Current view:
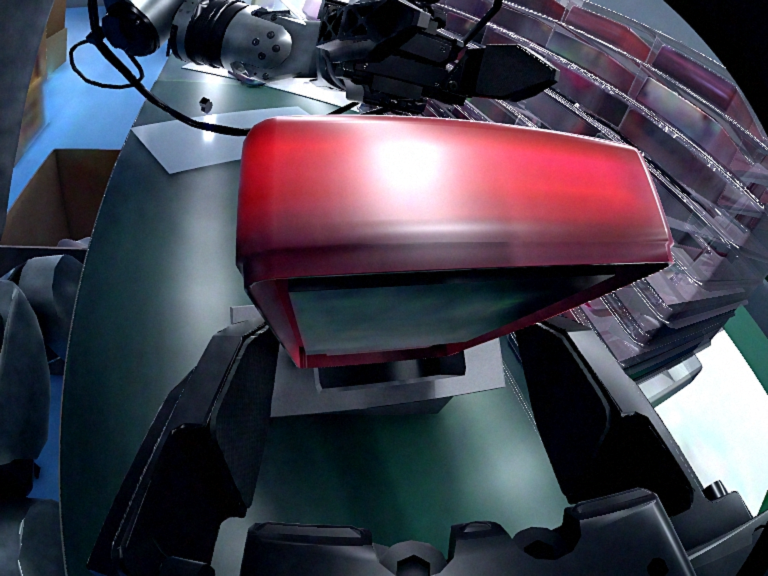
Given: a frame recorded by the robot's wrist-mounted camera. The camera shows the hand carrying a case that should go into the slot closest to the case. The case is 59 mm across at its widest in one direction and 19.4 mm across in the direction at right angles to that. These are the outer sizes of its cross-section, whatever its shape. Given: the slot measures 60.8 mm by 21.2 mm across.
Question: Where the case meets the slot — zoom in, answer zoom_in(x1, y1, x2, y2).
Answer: zoom_in(240, 60, 600, 420)
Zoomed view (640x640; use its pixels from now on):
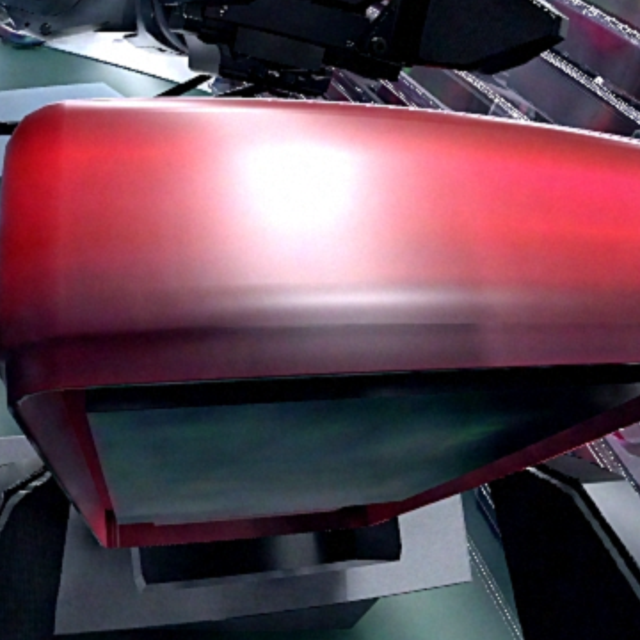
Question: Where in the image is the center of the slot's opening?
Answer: (267, 531)
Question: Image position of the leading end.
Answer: (234, 495)
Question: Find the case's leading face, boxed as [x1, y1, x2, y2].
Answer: [99, 442, 365, 549]
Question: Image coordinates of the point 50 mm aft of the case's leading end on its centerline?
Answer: (280, 443)
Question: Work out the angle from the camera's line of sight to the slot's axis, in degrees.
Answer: 8.2°
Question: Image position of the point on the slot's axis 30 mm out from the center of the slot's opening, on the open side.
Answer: (291, 526)
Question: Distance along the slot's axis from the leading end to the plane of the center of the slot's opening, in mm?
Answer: Hard to tell from nearly end-on: roughly 0 to 12 mm. A side view would settle it.
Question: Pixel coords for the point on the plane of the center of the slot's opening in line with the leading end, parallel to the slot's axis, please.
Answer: (232, 496)
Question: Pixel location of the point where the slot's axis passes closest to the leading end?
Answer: (270, 530)
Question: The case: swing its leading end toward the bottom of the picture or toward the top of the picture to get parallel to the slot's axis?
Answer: Up
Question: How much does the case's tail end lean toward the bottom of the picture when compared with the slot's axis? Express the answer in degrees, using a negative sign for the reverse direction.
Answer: -4.0
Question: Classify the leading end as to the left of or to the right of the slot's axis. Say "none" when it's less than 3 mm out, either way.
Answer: Left
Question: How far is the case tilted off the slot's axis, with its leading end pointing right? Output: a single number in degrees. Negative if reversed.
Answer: -2.3
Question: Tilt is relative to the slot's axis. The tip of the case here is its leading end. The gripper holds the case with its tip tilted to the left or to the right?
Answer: The tip is tilted to the left.
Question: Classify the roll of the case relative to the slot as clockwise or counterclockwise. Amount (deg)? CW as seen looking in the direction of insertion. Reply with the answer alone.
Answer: Clockwise, 1.4°
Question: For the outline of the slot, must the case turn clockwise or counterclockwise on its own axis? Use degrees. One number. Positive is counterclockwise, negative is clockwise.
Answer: 1.4
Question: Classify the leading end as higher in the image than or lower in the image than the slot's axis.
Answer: Higher
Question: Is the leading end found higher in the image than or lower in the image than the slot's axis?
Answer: Higher
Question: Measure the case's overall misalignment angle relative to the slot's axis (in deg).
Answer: 4.6°
